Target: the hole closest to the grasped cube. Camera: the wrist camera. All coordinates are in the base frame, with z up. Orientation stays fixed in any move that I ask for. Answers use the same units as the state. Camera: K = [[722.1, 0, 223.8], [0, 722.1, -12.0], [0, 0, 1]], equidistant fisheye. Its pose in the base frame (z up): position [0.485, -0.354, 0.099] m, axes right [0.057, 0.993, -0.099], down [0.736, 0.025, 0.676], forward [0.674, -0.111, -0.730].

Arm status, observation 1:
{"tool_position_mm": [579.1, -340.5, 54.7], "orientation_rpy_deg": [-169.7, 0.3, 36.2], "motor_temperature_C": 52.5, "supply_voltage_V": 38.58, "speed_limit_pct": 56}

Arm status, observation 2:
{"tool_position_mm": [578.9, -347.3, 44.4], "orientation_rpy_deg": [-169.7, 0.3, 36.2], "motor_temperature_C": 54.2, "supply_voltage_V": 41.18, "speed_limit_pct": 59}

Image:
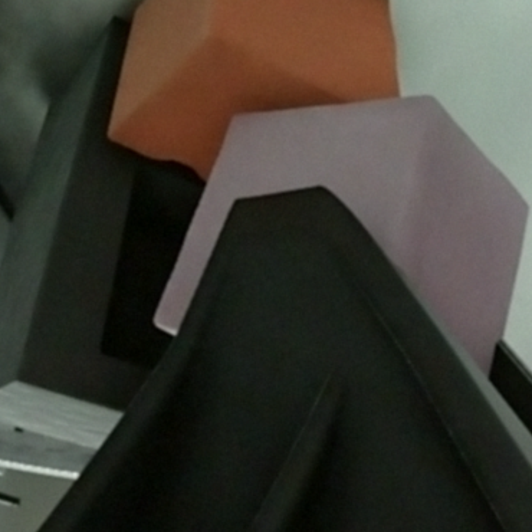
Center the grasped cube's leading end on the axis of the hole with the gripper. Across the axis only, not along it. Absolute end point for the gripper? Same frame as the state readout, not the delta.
[578.7, -347.5, 44.0]
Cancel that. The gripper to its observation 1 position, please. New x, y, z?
[579.1, -340.5, 54.7]
